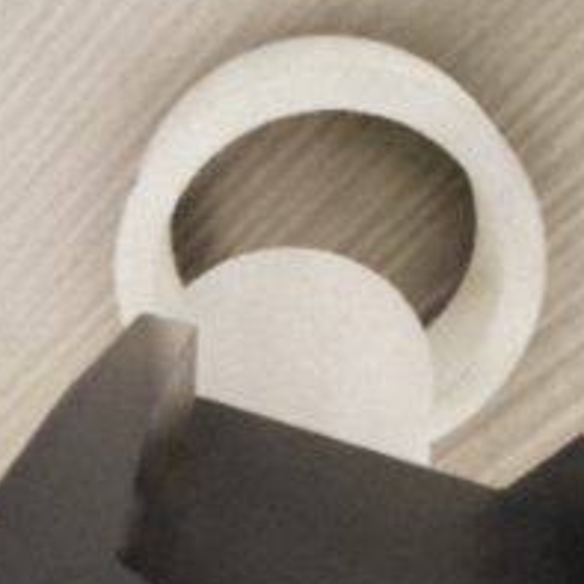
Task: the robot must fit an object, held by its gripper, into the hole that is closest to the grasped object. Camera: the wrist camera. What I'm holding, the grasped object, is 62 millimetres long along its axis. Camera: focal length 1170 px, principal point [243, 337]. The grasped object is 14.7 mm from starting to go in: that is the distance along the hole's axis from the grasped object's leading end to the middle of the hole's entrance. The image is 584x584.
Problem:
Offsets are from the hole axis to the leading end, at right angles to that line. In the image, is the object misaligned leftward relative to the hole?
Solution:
Yes
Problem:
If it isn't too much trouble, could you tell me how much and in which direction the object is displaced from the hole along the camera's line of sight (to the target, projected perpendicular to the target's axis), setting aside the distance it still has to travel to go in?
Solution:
3 mm away from the camera
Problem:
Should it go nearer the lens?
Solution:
Yes
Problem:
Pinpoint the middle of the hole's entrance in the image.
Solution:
[329, 282]
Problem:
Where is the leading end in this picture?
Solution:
[288, 381]
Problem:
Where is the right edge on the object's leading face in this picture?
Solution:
[431, 368]
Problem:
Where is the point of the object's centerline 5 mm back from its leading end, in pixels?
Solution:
[290, 408]
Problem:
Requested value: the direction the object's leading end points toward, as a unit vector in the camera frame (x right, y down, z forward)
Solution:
[0.00, -0.39, 0.92]
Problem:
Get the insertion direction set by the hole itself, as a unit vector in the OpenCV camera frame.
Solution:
[0.02, -0.40, 0.92]
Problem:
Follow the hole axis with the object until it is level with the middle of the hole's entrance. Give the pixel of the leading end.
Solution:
[285, 315]
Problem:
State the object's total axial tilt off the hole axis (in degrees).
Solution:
1
